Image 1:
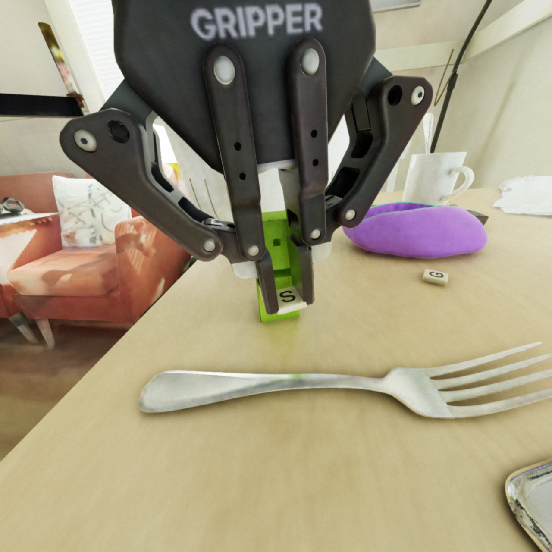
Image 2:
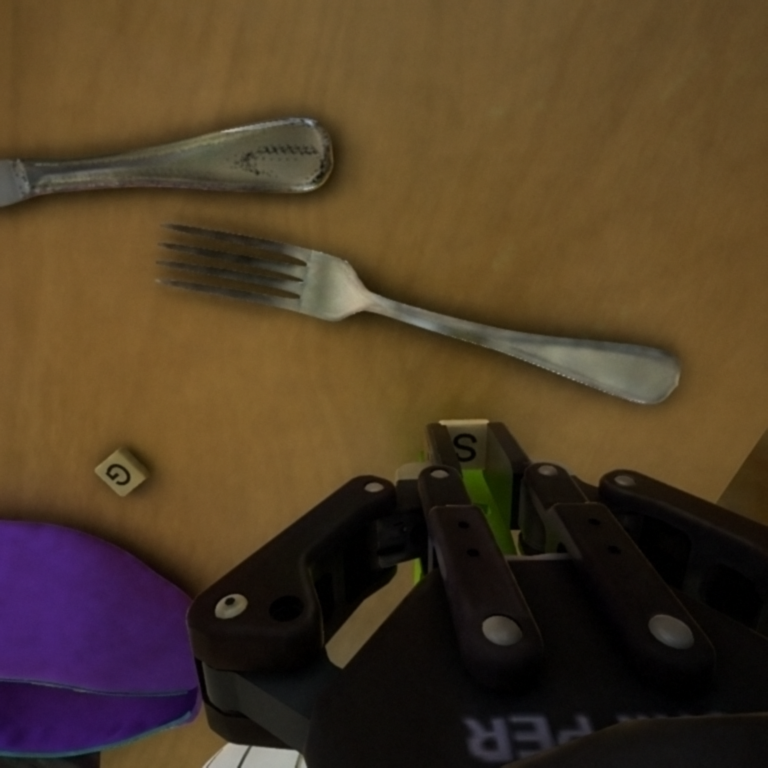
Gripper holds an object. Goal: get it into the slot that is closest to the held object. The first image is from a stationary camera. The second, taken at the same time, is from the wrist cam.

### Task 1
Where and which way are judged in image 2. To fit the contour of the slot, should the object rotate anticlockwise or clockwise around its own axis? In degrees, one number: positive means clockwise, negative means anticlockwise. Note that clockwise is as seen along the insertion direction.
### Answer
6
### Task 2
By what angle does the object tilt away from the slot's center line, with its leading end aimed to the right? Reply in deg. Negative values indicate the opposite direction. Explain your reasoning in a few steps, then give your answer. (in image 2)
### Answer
Leading end at [462, 468]
10 mm back along its center line: [463, 443]
If it were straight, that would be at [465, 443]
The difference has a component of 2.3 px to the left
At about 2.78 px/mm, that's 2.3 / 2.78 = 0.8 mm
Its tail end leans asin(0.8 / 10) = 5° that way, so its leading end points to the right
Final answer: 5
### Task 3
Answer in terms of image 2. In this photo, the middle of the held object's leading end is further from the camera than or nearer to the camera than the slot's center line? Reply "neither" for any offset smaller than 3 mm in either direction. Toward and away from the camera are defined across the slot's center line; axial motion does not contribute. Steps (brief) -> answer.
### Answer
Image 2: leading end at [462, 468], slot at [462, 506]
Image 1: leading end at [283, 290], slot at [278, 273]
Let g be the gap along the axis, d the offset away from image 2's camera, and s the offset to the right in image 2
s ≈ -2.0 mm
In image 2 it looks 13.8 mm out along the axis: 0.85 g + 0.53 d = 13.8
In image 1 it looks 11.8 mm out along the axis: 0.51 g + 0.79 d - 0.34 s = 11.8
Solving: g = 12.5 mm, d = 6.0 mm
Final answer: further
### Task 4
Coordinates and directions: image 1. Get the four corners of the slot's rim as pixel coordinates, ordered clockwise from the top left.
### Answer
[263, 271], [293, 267], [293, 275], [264, 279]
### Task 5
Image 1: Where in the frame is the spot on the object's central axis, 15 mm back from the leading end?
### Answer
[290, 304]
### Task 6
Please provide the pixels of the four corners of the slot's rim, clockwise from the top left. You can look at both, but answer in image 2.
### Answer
[434, 498], [489, 504], [491, 514], [434, 508]
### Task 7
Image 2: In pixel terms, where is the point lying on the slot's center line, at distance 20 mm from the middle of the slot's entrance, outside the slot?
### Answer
[469, 458]
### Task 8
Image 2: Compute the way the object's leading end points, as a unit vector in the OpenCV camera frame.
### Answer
[0.01, 0.95, 0.31]
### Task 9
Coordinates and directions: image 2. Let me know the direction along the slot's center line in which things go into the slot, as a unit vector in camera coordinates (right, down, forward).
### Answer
[-0.07, 0.94, 0.32]
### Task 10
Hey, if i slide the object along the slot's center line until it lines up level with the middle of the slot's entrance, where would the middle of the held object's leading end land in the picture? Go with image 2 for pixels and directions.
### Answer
[458, 497]
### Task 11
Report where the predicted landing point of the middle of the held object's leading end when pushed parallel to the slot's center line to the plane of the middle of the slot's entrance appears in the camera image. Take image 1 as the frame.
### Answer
[280, 281]
